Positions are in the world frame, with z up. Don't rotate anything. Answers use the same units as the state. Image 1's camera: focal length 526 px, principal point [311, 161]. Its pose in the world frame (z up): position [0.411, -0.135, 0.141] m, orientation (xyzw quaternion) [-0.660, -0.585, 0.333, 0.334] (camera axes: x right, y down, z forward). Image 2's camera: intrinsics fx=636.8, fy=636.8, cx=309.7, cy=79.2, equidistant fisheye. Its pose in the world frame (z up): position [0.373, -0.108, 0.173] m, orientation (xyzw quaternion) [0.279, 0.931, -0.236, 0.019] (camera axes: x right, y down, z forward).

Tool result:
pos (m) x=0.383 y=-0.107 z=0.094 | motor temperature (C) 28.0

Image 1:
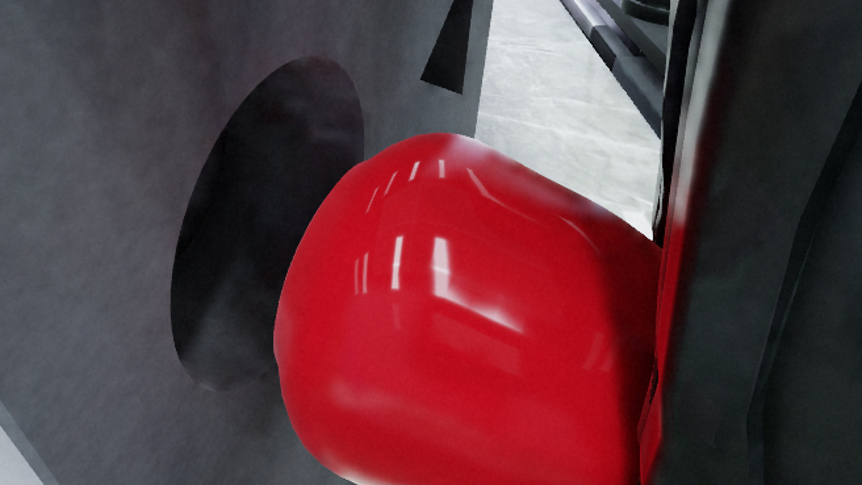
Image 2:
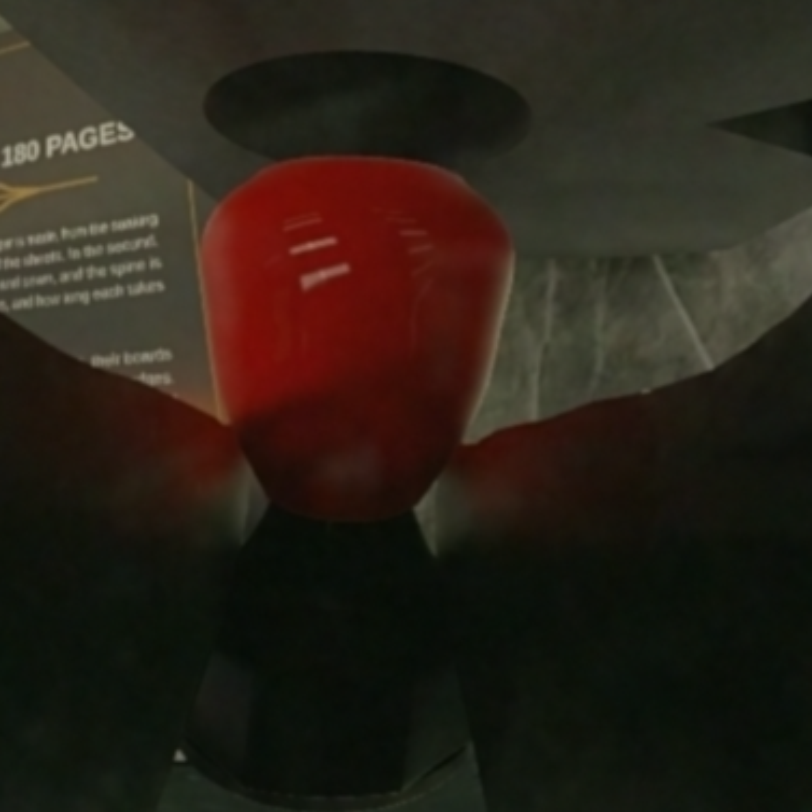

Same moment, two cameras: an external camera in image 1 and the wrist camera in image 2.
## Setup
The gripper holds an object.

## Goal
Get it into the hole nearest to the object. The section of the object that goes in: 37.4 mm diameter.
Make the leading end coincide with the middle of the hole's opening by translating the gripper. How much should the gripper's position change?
x=-0.003 y=-0.003 z=0.003
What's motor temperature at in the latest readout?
28.0 C
